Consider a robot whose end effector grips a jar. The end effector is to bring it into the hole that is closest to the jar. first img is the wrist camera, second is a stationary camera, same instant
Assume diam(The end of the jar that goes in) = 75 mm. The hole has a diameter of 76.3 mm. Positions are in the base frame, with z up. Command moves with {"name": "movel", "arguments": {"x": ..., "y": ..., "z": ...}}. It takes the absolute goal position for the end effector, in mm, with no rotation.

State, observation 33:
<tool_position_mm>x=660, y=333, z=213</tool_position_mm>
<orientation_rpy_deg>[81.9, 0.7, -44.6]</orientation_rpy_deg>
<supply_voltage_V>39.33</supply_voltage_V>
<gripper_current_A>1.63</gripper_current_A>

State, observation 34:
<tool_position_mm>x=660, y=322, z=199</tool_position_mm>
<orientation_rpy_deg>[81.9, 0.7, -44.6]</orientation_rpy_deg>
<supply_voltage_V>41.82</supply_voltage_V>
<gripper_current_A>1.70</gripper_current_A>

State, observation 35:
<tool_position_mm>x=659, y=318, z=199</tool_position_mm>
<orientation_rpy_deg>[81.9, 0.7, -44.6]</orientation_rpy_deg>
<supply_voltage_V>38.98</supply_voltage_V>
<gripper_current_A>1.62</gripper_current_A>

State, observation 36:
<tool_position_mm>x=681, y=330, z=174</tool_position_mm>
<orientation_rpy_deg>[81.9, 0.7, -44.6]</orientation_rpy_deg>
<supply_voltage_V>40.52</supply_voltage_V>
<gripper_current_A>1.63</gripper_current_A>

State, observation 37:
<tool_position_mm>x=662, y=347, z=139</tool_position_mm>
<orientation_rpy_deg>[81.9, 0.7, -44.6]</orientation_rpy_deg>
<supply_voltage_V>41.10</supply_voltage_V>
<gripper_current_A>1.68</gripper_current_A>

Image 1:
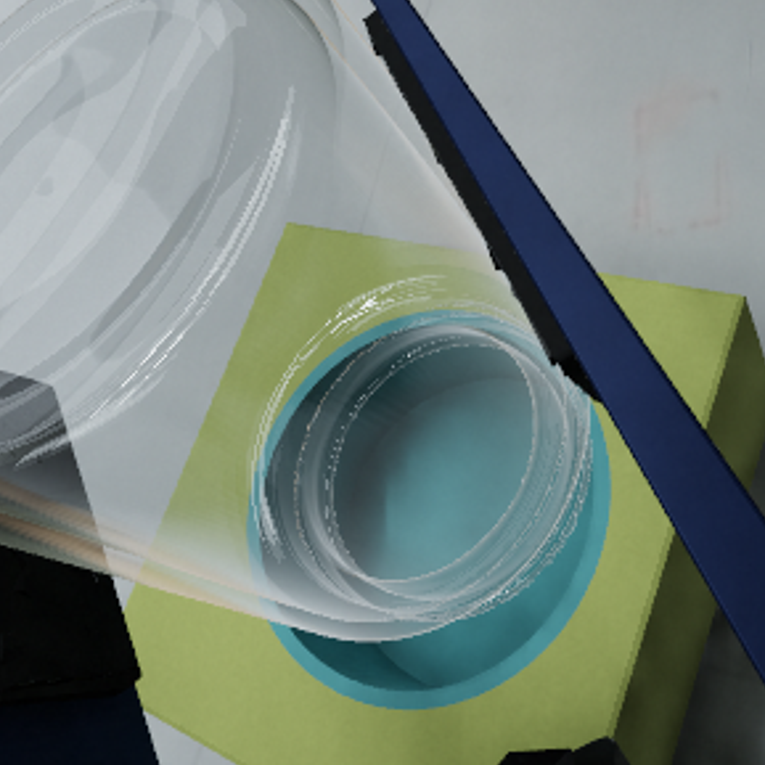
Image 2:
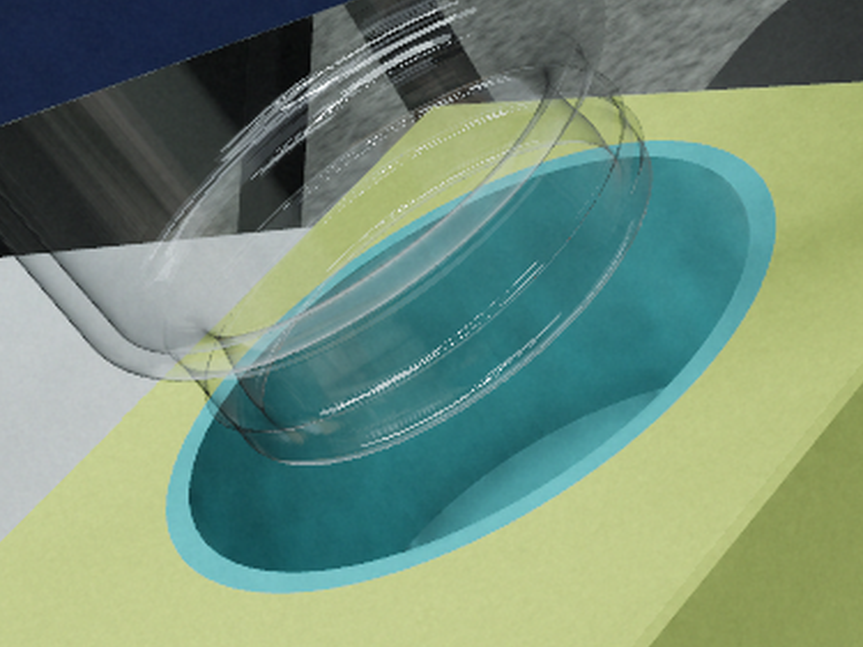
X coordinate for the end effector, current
662
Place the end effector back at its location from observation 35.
{"name": "movel", "arguments": {"x": 659, "y": 318, "z": 199}}
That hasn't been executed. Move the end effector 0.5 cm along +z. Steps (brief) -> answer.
Now at x=662, y=347, z=139
Move by x=0, y=0, z=5
x: 662 + 0 = 662
y: 347 + 0 = 347
z: 139 + 5 = 144
So: {"name": "movel", "arguments": {"x": 662, "y": 347, "z": 144}}
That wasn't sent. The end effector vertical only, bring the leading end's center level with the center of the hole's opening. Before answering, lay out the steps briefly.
Now at x=662, y=347, z=139
Move by x=0, y=0, z=-3
x: 662 + 0 = 662
y: 347 + 0 = 347
z: 139 - 3 = 136
So: {"name": "movel", "arguments": {"x": 662, "y": 347, "z": 136}}
